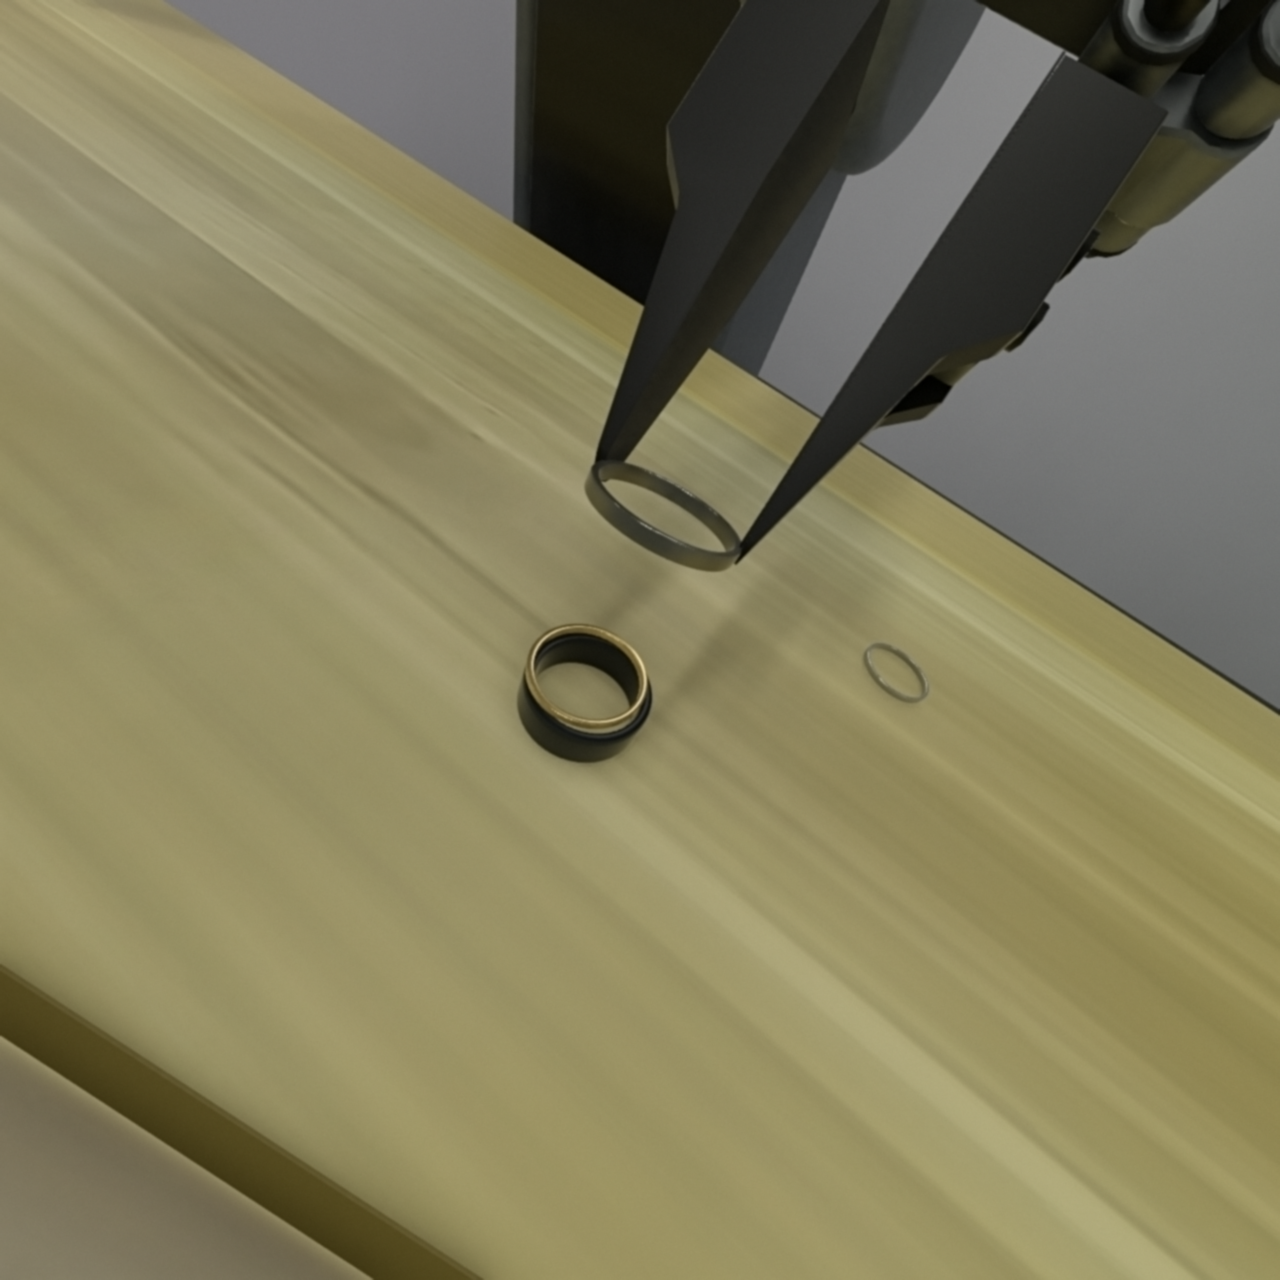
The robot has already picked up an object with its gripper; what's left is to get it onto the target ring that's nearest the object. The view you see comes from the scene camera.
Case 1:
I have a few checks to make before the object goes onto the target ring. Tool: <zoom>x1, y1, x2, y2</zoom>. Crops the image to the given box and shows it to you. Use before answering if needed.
<zoom>450, 440, 830, 820</zoom>
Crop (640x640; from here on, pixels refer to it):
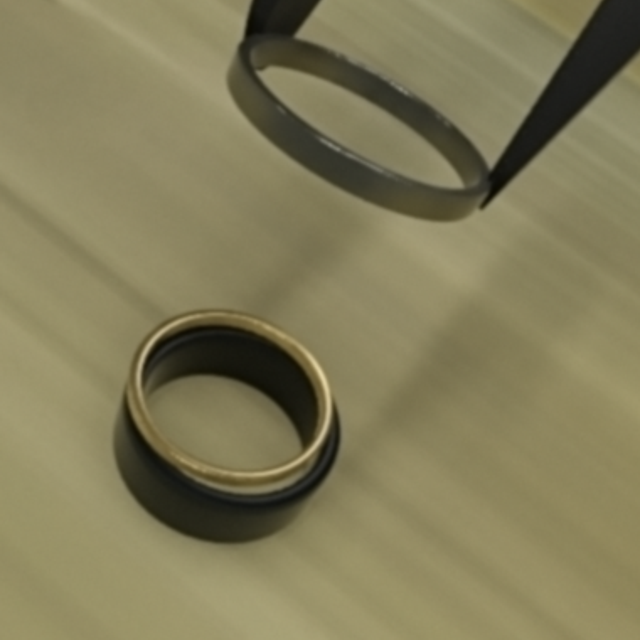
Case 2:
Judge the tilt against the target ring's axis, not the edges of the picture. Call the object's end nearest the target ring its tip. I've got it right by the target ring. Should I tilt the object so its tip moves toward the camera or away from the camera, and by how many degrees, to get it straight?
Tip away from the camera, 13°
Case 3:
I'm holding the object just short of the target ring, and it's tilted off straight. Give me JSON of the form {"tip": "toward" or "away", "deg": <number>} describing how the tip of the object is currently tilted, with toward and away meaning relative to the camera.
{"tip": "toward", "deg": 13}
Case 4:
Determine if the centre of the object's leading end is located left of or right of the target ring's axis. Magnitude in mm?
0 mm
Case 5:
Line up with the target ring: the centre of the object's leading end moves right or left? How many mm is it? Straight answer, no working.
0 mm
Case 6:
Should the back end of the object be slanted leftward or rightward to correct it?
It should be slanted leftward.
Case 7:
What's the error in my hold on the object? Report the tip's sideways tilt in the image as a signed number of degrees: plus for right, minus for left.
-4°
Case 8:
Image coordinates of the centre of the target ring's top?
[235, 387]
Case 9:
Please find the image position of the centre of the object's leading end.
[355, 137]
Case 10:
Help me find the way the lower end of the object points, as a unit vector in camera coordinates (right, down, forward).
[-0.45, 0.72, 0.53]
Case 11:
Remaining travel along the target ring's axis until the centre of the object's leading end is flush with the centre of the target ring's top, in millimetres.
32 mm
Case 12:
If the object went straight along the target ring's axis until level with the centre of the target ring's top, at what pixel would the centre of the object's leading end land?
[239, 386]
